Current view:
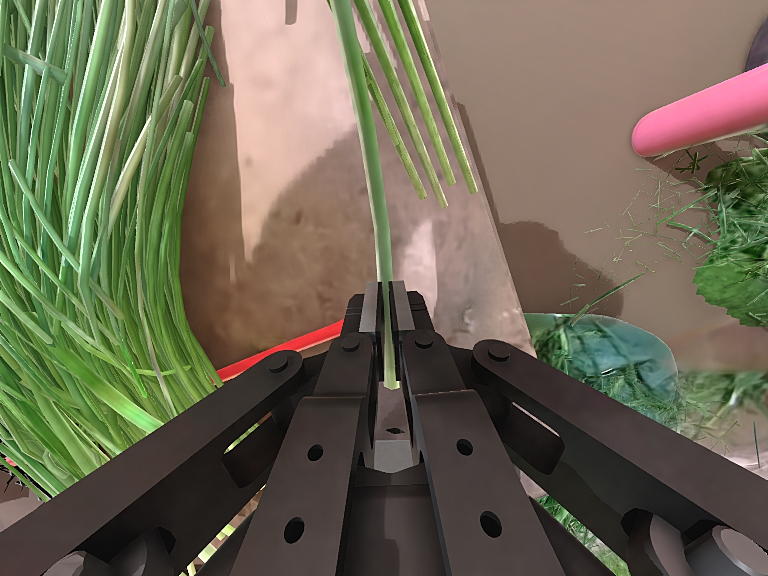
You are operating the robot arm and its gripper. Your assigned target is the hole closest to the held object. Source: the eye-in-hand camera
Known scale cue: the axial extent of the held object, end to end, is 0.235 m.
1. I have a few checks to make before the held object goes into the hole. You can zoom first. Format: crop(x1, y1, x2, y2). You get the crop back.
crop(340, 310, 470, 440)
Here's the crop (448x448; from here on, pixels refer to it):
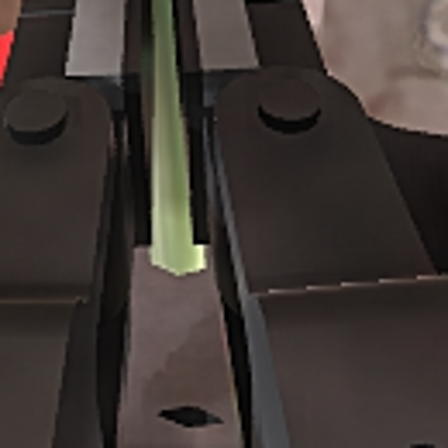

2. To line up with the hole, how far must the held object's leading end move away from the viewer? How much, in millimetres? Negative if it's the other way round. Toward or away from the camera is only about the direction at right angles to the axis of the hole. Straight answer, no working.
-0.2

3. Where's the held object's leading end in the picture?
(182, 275)

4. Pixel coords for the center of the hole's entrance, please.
(190, 416)

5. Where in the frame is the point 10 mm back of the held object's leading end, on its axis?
(172, 216)

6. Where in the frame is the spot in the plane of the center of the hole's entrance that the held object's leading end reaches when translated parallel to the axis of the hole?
(204, 412)
